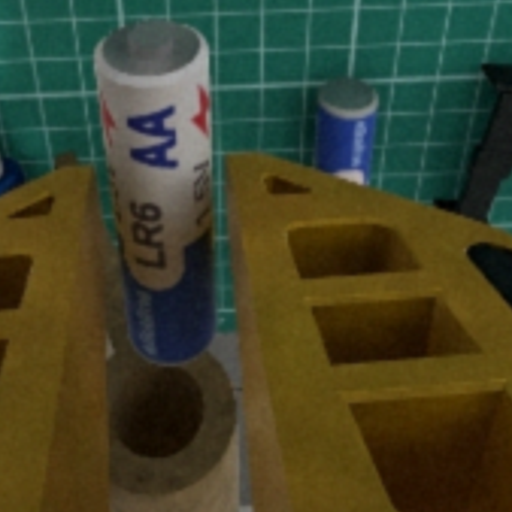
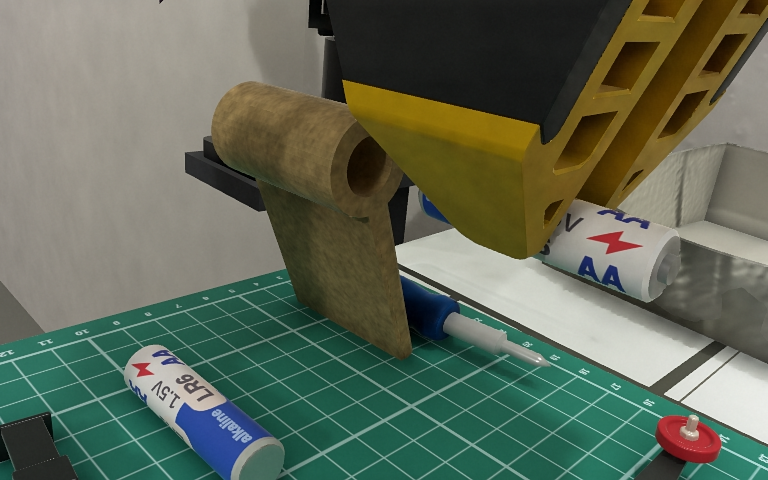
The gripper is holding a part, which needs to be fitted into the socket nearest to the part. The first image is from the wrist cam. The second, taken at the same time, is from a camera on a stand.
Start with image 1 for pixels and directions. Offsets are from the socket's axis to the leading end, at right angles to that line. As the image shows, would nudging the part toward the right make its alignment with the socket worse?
Yes
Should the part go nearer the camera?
No
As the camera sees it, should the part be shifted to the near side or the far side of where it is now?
the far side
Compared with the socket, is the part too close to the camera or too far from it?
Too close
